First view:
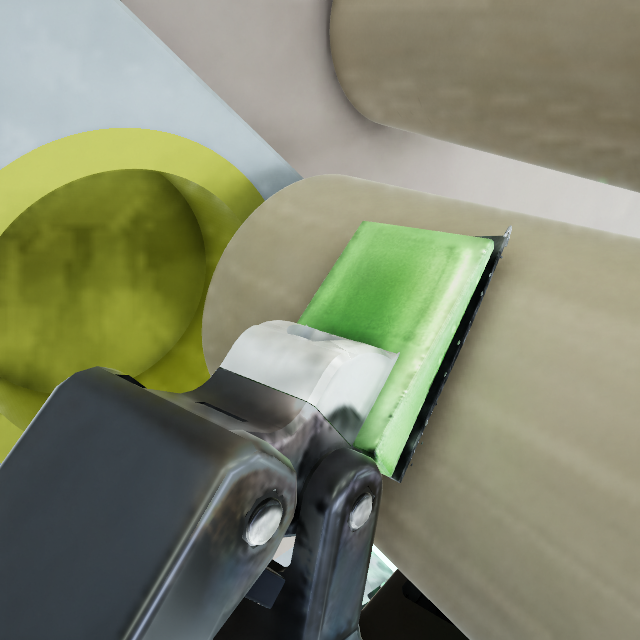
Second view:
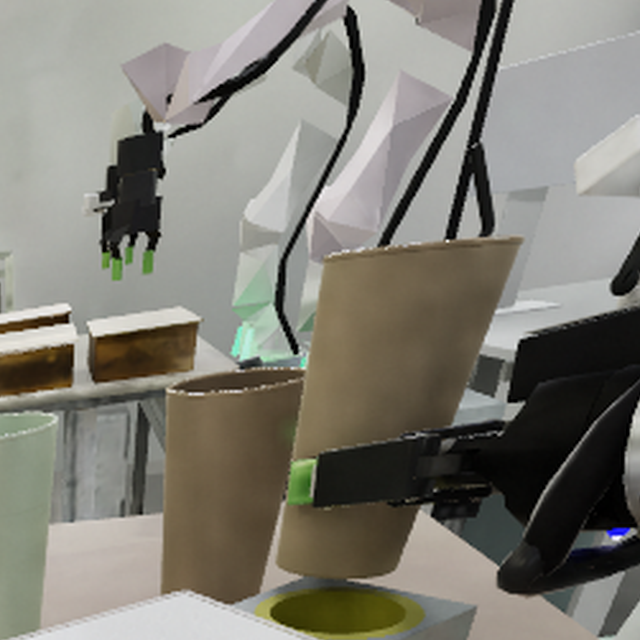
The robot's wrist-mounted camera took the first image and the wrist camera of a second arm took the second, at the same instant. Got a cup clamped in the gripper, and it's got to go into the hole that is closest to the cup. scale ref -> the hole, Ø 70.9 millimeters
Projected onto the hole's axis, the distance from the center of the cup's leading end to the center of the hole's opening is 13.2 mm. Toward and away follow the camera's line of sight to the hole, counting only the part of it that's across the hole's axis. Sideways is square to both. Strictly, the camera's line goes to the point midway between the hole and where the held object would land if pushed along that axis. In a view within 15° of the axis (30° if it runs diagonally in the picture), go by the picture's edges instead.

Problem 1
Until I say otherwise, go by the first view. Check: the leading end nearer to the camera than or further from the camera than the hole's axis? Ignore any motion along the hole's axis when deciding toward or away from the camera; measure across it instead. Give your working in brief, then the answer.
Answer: The first view: leading end at [306, 299], hole at [136, 319]
The second view: leading end at [333, 567], hole at [336, 611]
Let g be the gap along the axis, d the offset away from the first view's camera, and s the offset downward in the first view
s ≈ -27.8 mm
In the first view it looks 27.6 mm out along the axis: 0.5 g + 0.85 d + 0.16 s = 27.6
In the second view it looks 26.0 mm out along the axis: 0.94 g + 0.28 d - 0.19 s = 26.0
Solving: g = 13.1 mm, d = 30.0 mm
Answer: Further
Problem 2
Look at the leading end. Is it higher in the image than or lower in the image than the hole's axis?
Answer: Higher
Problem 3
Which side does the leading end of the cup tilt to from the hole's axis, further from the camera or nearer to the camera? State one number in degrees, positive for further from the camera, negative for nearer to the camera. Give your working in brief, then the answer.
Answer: Leading end at [306, 299]
50 mm back along its center line: [462, 382]
If it were straight, that would be at [451, 377]
The difference has a component of 14.4 px further from the camera
At about 2.73 px/mm, that's 14.4 / 2.73 = 5.3 mm
Its back end leans asin(5.3 / 50) = 6° that way, so its leading end points nearer to the camera
Answer: -6
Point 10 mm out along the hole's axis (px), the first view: [152, 333]
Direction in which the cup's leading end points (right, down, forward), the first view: [-0.67, -0.37, 0.64]
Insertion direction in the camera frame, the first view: [-0.60, -0.34, 0.72]
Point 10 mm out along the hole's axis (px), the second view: [339, 595]
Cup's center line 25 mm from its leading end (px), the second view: [345, 524]
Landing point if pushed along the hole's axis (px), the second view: [329, 589]
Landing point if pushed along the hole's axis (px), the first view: [278, 284]
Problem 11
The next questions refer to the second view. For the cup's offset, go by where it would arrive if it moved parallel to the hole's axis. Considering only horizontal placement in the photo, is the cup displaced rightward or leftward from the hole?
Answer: It's displaced leftward.
